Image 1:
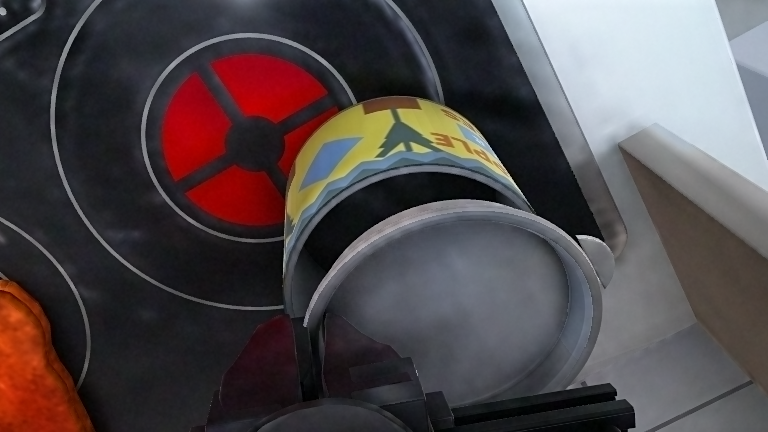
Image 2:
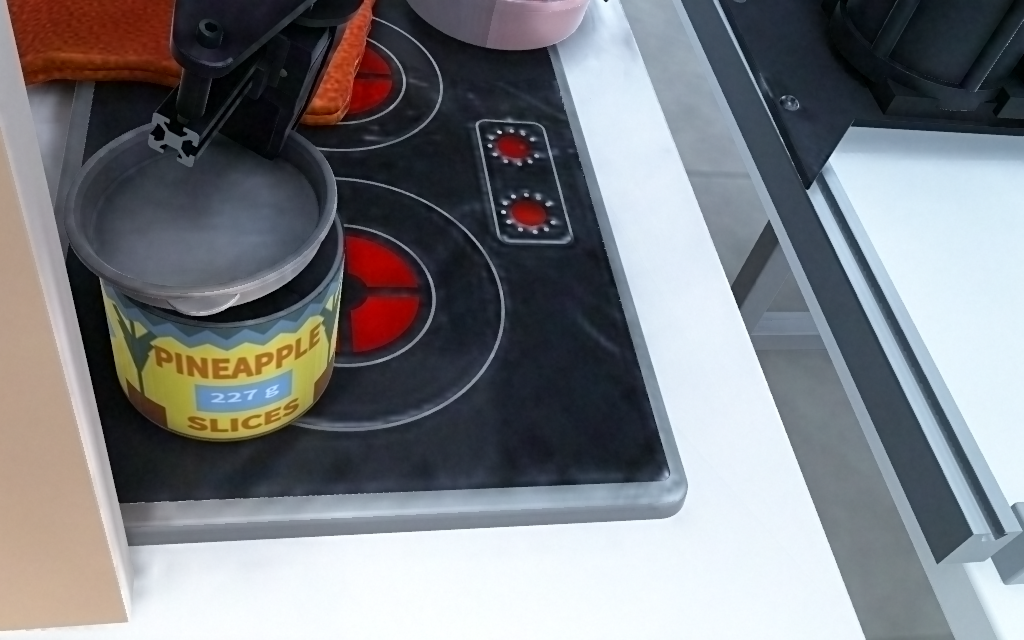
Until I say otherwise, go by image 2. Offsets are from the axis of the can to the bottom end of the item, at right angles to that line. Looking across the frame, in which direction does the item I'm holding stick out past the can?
To the left.

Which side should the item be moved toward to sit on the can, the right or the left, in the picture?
right

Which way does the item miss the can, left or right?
left

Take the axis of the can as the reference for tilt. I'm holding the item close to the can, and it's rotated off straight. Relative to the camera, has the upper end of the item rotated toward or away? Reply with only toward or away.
away

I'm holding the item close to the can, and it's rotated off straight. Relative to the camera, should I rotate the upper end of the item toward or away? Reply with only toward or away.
toward

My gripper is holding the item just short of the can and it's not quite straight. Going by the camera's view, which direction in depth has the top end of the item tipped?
Away from the camera

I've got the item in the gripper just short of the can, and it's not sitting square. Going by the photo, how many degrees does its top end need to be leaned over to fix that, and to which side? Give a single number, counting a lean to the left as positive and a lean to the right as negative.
-7°

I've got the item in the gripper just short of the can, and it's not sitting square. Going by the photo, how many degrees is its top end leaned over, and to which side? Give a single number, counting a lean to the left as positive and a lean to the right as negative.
7°

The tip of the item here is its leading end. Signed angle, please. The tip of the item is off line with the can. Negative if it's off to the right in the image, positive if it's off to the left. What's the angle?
-7°

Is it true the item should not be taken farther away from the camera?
No

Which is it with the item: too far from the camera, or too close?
Too close to the camera, 3.2 mm.
